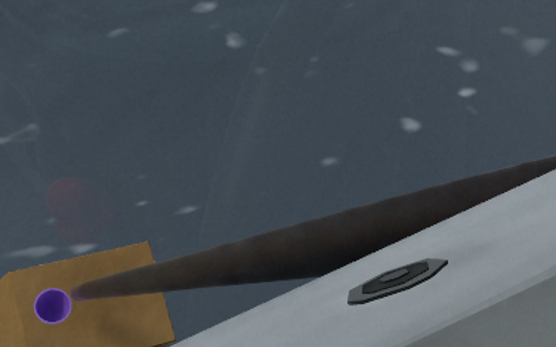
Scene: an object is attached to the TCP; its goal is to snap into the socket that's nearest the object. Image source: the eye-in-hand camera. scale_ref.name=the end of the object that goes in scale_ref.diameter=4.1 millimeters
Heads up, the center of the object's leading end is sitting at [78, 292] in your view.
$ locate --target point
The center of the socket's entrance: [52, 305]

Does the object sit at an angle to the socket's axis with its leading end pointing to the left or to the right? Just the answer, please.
right
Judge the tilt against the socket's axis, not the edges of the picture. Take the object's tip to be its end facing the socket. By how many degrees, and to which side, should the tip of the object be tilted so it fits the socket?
2° to the left
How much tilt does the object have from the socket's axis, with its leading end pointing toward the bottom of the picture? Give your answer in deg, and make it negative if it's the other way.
-12
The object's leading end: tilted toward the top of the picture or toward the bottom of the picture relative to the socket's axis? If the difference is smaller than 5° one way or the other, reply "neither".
up
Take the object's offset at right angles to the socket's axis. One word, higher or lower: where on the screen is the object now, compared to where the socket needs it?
higher
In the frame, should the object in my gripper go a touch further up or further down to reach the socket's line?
down
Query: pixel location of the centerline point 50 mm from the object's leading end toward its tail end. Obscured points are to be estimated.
[150, 278]
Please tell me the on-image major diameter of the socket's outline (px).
34 px
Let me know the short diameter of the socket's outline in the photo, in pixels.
32 px
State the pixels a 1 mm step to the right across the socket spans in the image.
5.0
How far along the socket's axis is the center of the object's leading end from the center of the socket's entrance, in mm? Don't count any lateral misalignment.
7 mm
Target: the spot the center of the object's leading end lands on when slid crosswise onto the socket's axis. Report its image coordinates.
[64, 297]
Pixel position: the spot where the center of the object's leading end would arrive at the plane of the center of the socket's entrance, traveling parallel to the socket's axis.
[67, 300]
